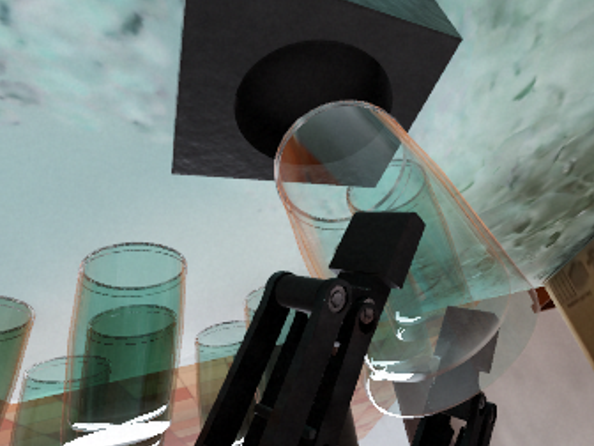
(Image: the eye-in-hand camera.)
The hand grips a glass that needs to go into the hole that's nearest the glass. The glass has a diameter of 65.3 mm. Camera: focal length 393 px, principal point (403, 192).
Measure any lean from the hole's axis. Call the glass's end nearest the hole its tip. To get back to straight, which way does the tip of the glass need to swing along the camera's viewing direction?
Toward the camera
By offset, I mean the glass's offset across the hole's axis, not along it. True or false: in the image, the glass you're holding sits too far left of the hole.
False
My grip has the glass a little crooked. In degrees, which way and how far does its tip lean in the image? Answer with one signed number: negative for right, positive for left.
8°
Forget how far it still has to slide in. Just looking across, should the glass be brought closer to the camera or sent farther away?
closer
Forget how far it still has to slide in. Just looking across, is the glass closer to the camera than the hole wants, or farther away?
farther away
